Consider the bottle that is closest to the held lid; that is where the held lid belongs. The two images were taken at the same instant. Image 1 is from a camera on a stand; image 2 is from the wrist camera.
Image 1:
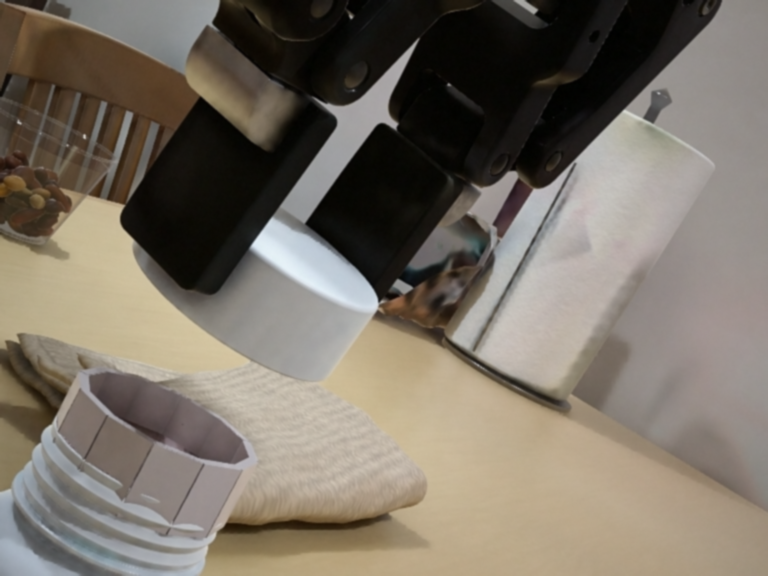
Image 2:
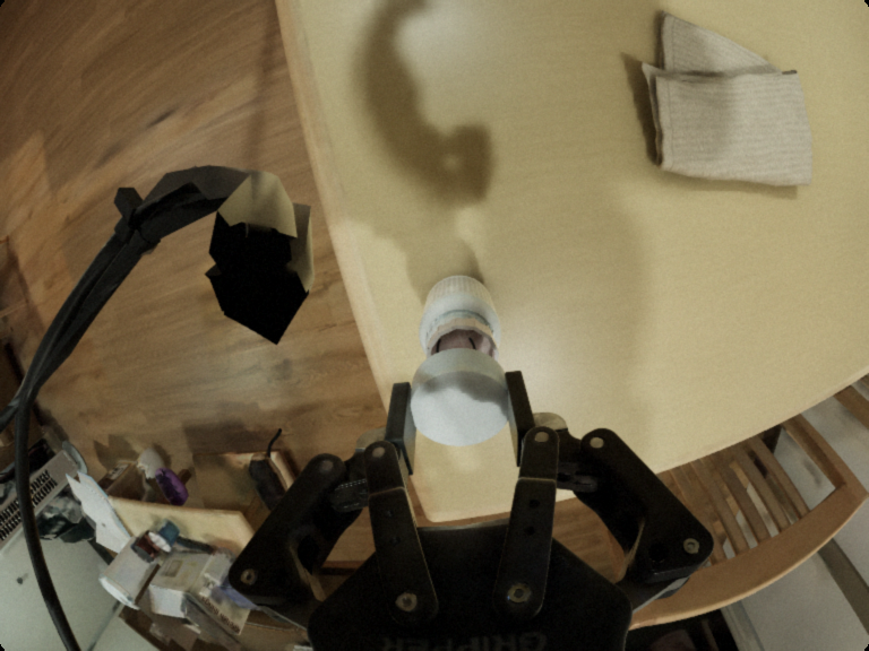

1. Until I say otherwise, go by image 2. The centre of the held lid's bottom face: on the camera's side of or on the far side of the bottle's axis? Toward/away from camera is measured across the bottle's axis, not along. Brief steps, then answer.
Image 2: leading end at (459, 388), bottle at (462, 359)
Image 1: leading end at (233, 307), bottle at (169, 415)
Let g be the gap along the axis, d the offset away from image 2's camera, and s the offset to the right in image 2
s ≈ -2.0 mm
In image 2 it looks 13.3 mm out along the axis: 0.42 g + 0.91 d + 0.01 s = 13.3
In image 1 it looks 23.2 mm out along the axis: 0.96 g - 0.18 d + 0.22 s = 23.2
Solving: g = 25.2 mm, d = 3.0 mm
=> Far side
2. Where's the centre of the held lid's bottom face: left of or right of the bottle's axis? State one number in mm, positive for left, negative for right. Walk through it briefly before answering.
Leading end at (459, 388), bottle at (462, 359)
Gap along the axis ≈ 25.2 mm
Pushed straight on, it lands at (459, 364)
Its miss has a component of 3.9 px left
Scale that way ≈ 1.92 px/mm
Offset = 3.9 / 1.92 = 2.0 mm
=> 2.0
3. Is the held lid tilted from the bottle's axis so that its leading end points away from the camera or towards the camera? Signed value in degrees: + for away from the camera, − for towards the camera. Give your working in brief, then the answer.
If it were straight, the held lid would be seen about 29° from end-on
It's seen about 38° from end-on
Its back end leans 38 - 29 = 9° away from the camera, so its leading end points towards the camera
=> -9
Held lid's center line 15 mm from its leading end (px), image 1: (278, 244)
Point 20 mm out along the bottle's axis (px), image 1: (216, 325)
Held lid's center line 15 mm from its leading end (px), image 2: (460, 409)
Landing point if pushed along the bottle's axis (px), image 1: (172, 423)
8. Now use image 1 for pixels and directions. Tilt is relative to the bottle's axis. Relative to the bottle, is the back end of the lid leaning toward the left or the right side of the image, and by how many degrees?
Toward the right side, 7 degrees
